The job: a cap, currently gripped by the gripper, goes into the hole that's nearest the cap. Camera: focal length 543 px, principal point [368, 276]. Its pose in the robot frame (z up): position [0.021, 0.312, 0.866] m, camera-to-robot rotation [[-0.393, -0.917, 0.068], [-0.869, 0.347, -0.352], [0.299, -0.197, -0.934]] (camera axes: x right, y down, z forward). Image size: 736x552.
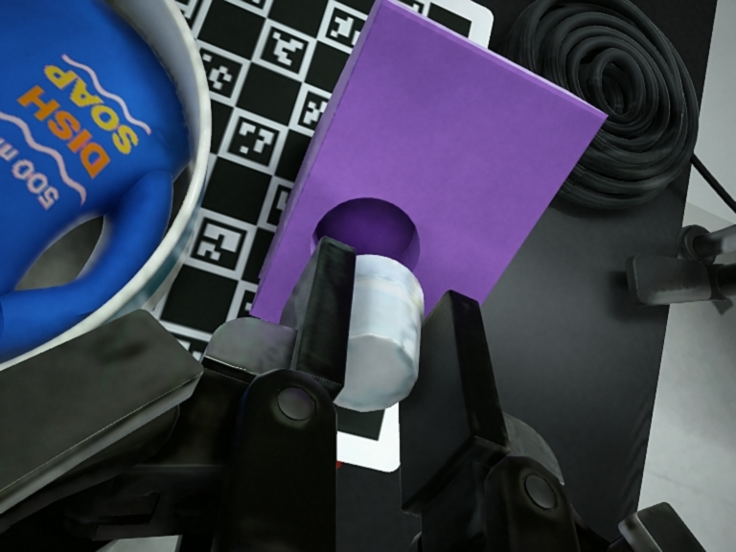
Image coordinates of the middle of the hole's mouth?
[365, 249]
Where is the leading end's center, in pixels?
[367, 302]
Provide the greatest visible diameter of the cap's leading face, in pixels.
113 px
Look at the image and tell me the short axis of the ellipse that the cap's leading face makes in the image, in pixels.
95 px
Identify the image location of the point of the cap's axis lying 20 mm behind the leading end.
[366, 361]
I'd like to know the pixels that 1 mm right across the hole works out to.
4.0
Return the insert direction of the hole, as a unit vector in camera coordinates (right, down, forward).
[-0.01, -0.50, 0.87]
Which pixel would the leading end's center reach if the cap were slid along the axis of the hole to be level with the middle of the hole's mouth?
[366, 261]
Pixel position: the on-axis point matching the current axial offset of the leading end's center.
[366, 289]
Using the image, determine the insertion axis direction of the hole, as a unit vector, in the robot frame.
[0.52, -0.47, -0.72]
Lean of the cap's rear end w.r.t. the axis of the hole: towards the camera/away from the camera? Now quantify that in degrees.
away, 1°
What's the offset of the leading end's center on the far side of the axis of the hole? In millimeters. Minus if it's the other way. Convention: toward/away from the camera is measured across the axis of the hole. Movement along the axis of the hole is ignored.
+3.5
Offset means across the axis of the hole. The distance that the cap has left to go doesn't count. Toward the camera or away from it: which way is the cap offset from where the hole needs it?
Away
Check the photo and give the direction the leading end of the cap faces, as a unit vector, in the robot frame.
[0.53, -0.48, -0.70]
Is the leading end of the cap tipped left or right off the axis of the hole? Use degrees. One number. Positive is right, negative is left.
+1
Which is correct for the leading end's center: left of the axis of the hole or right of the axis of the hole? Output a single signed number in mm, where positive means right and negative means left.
+0.2
